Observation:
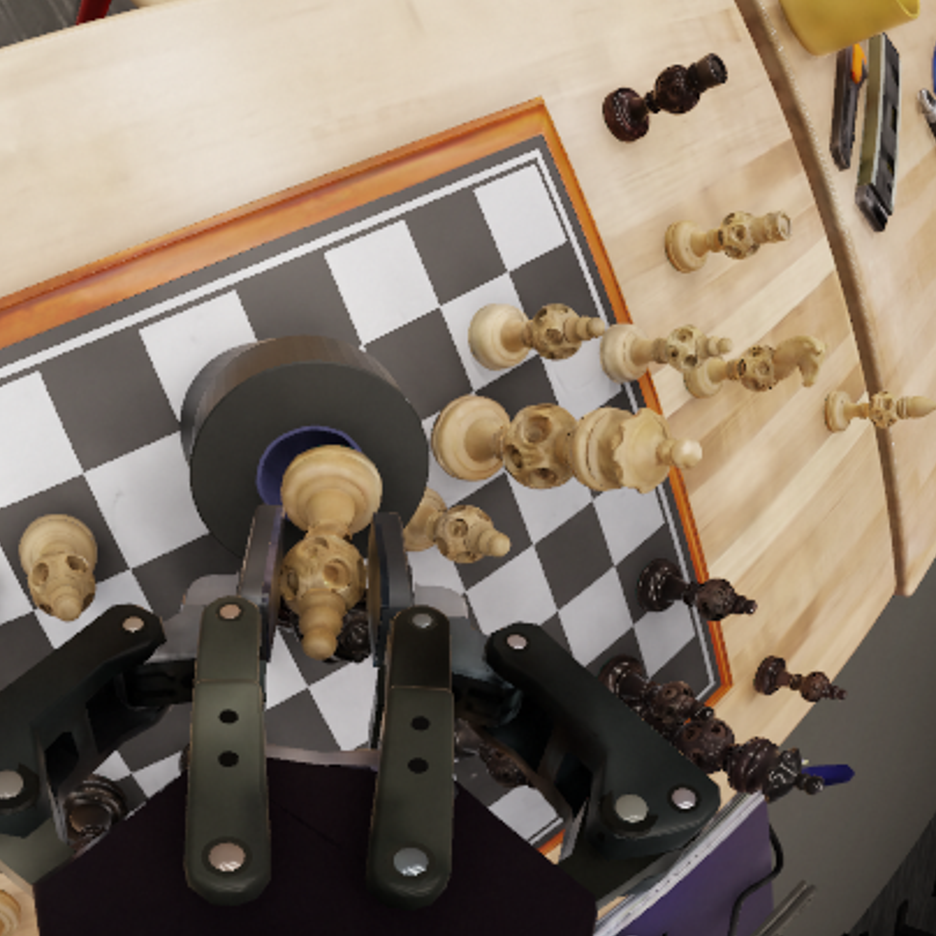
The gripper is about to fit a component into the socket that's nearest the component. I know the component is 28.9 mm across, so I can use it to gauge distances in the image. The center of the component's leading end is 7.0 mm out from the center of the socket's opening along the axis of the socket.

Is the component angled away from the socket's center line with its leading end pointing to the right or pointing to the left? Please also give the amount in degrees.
11 degrees right
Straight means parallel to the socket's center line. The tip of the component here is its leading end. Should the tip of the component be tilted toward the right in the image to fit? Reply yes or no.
no
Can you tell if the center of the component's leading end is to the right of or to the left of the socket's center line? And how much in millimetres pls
5.0 mm right
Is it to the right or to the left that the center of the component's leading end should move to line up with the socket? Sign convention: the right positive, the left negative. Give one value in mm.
-5.0
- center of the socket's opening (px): x=311, y=475
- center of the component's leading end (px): x=331, y=484
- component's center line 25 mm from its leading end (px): x=328, y=536
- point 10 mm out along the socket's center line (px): x=315, y=491
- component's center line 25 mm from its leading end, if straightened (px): x=344, y=526
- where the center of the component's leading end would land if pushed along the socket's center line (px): x=328, y=474
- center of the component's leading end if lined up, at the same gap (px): x=314, y=486
